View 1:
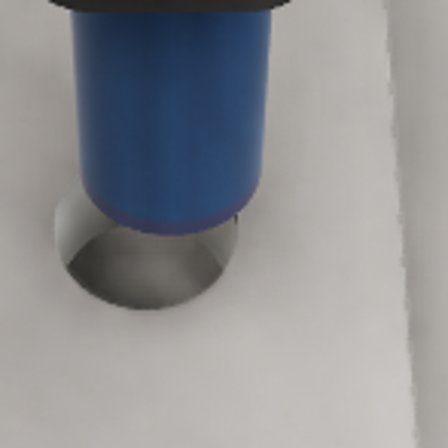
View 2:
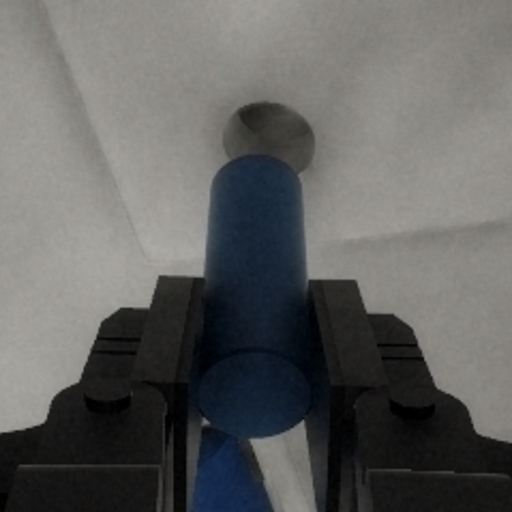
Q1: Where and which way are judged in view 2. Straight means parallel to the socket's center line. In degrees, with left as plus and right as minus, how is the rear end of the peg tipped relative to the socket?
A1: -7.3°
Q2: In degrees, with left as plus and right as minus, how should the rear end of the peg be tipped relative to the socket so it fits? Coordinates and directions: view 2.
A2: +7.3°
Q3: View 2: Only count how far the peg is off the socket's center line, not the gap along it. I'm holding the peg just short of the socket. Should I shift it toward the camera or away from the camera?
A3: I should shift it toward the camera.
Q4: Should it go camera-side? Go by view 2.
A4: Yes.
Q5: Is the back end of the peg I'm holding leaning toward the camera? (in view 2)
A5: Yes.
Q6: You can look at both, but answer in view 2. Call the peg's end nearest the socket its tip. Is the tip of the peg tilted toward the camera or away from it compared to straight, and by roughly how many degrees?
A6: Away from the camera, 5.3°
